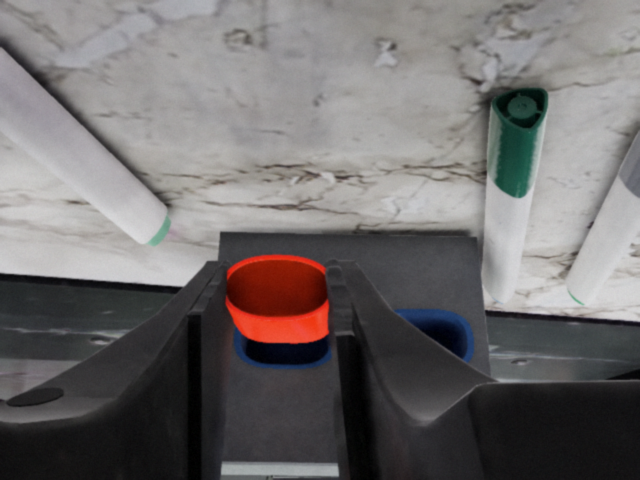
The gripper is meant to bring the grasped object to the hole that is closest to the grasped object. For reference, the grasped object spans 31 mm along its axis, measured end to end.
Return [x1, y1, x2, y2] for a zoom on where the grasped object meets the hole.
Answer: [200, 210, 390, 400]
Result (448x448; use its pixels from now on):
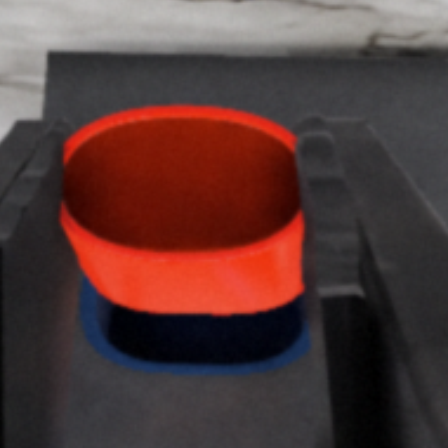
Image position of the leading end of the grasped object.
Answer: (200, 241)
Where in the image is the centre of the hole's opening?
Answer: (201, 299)
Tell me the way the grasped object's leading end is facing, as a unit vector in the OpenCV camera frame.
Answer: [0.00, 0.30, 0.96]
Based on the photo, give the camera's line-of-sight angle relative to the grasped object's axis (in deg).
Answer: 11°
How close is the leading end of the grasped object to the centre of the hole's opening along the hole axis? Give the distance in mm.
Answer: 24.6 mm
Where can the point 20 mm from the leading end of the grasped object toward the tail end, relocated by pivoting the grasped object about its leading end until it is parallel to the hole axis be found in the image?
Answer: (195, 181)
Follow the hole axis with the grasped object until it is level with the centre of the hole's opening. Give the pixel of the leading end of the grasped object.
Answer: (205, 299)
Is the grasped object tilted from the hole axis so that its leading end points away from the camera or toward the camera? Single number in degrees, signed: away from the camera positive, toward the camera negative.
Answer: 7
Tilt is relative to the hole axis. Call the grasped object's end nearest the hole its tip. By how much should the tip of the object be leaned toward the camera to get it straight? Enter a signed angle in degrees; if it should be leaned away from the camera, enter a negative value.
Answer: 7°
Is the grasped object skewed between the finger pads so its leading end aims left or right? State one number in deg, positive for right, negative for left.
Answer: 0
